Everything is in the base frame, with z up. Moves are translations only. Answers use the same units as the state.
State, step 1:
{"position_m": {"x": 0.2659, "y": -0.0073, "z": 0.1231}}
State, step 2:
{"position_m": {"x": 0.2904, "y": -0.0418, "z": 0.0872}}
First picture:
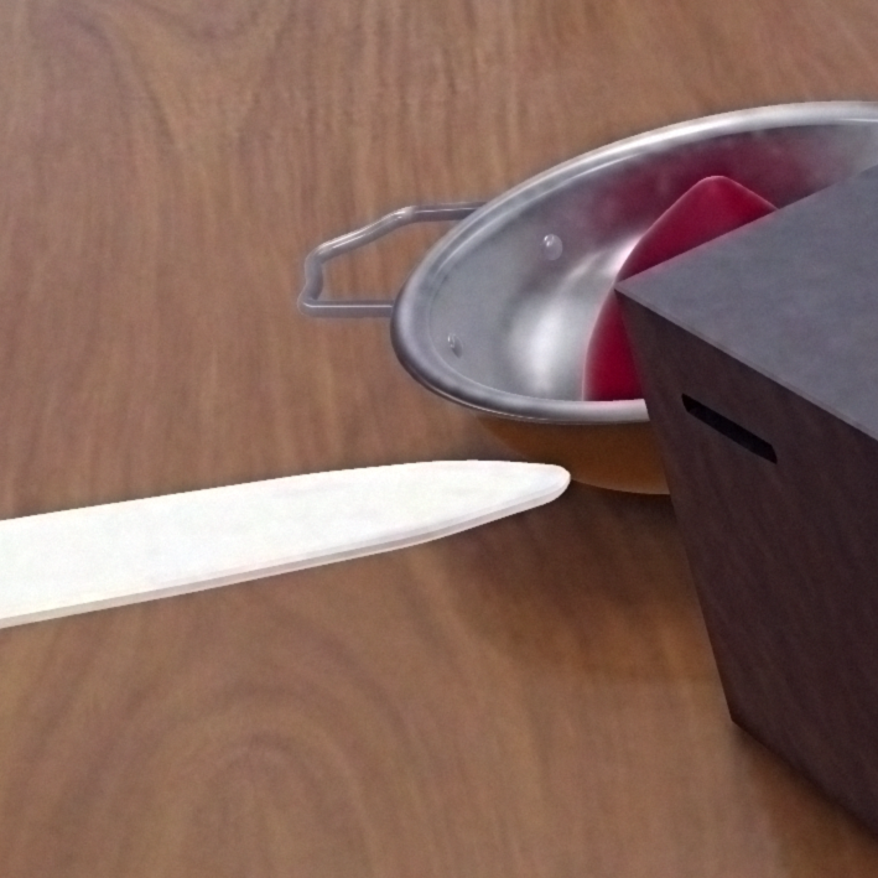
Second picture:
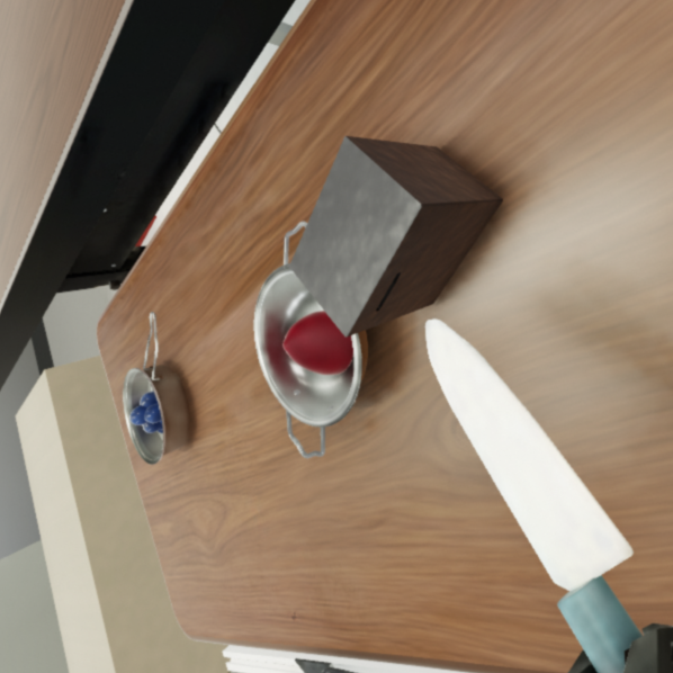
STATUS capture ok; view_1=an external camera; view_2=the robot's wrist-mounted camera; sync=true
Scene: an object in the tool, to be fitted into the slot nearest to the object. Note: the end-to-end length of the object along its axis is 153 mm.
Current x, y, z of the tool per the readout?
{"x": 0.2904, "y": -0.0418, "z": 0.0872}
